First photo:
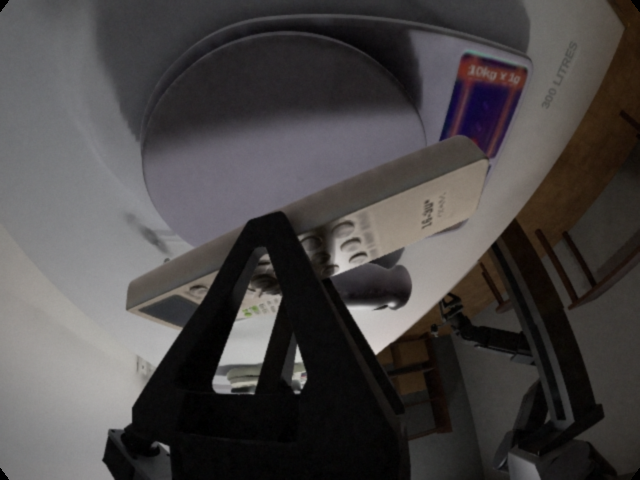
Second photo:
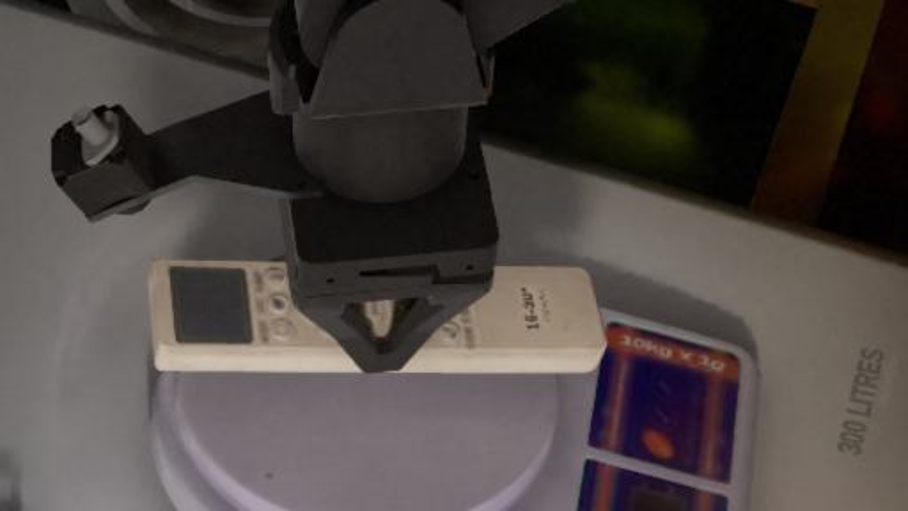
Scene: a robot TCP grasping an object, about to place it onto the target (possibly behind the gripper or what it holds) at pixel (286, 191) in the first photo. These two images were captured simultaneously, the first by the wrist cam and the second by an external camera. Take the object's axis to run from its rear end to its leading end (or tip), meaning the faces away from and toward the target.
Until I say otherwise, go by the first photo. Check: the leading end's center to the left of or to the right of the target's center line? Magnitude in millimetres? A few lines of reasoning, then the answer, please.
Leading end at (289, 232), target at (286, 191)
Gap along the axis ≈ 25.3 mm
Pushed straight on, it lands at (287, 193)
Its miss has a component of 1.0 px to the right
Scale that way ≈ 2.03 px/mm
Offset = 1.0 / 2.03 = 0.5 mm
So: Right, 0.5 mm
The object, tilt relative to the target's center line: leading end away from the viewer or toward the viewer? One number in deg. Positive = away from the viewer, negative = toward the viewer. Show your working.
Leading end at (289, 232)
10 mm back along its center line: (293, 251)
If it were straight, that would be at (290, 251)
The difference has a component of 0.9 px away from the viewer
At about 1.46 px/mm, that's 0.9 / 1.46 = 0.6 mm
Its rear end leans asin(0.6 / 10) = 3° that way, so its leading end points toward the viewer
So: -3
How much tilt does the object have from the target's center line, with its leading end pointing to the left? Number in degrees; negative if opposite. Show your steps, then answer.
Leading end at (289, 232)
10 mm back along its center line: (293, 251)
If it were straight, that would be at (290, 251)
The difference has a component of 3.7 px to the right
At about 2.45 px/mm, that's 3.7 / 2.45 = 1.5 mm
Its rear end leans asin(1.5 / 10) = 9° that way, so its leading end points to the left
So: +9
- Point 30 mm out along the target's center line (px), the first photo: (288, 238)
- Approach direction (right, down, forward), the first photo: [-0.11, -0.78, 0.62]
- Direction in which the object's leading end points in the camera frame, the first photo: [-0.26, -0.80, 0.55]
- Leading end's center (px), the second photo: (374, 334)
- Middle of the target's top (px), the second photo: (369, 376)
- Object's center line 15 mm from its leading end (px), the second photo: (382, 309)
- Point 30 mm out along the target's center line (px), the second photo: (374, 322)
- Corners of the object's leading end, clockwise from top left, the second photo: (149, 290), (574, 297), (592, 375), (156, 373)
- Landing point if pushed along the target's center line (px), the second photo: (369, 379)
